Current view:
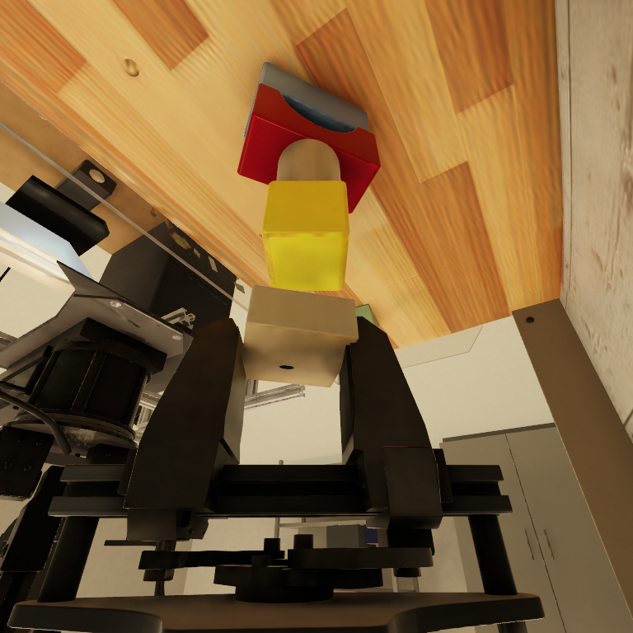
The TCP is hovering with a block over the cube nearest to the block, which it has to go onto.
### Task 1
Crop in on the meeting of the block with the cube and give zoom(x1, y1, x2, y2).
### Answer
zoom(170, 190, 390, 410)
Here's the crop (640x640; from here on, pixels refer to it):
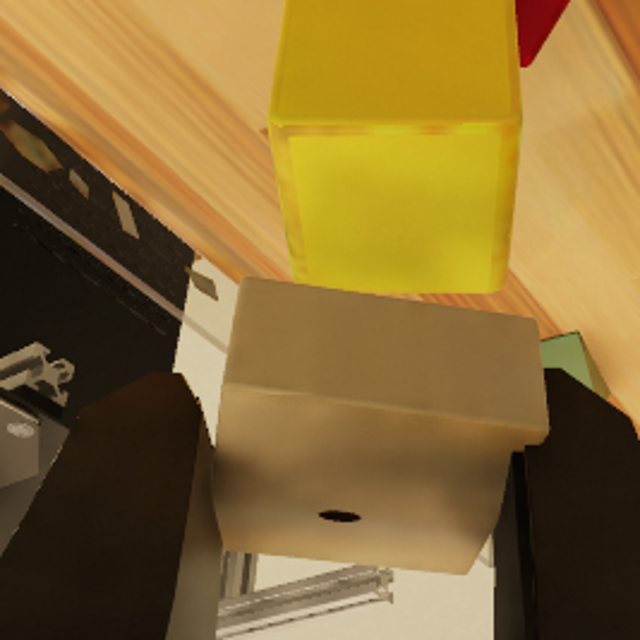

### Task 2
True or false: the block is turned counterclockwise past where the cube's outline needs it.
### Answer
False

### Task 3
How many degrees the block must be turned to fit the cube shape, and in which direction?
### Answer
13° counterclockwise

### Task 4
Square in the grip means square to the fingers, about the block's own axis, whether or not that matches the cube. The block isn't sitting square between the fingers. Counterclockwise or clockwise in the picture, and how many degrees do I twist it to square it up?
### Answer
Counterclockwise, 11°

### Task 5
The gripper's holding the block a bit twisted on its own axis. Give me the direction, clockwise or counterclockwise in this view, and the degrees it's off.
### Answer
Clockwise, 11°

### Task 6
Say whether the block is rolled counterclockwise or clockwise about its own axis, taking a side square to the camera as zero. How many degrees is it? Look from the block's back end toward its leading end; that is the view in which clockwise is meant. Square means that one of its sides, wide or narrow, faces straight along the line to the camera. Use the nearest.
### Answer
9° clockwise

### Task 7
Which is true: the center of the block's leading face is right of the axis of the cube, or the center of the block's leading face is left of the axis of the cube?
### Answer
left

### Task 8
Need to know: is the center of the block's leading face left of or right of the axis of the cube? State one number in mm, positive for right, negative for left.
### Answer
-2.7

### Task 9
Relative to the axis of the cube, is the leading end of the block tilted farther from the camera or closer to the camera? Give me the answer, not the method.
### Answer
farther

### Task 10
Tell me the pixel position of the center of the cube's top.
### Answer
[397, 222]

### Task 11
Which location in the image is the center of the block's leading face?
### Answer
[367, 383]

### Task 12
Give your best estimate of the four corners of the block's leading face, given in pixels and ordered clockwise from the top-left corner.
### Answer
[240, 271], [540, 314], [464, 470], [219, 442]

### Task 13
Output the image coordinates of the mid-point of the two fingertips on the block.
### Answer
[360, 423]

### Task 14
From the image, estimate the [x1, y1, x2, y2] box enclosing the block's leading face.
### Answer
[219, 271, 540, 470]

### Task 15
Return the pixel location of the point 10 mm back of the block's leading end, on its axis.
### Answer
[364, 462]

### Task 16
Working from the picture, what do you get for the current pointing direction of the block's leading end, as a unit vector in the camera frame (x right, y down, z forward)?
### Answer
[-0.01, -0.79, 0.62]

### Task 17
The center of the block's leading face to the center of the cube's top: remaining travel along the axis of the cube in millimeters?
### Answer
24.0 mm

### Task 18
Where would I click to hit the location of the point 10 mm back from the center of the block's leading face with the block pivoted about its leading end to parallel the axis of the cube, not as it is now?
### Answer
[363, 465]

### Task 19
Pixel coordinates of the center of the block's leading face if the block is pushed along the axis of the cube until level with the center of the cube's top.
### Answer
[374, 220]
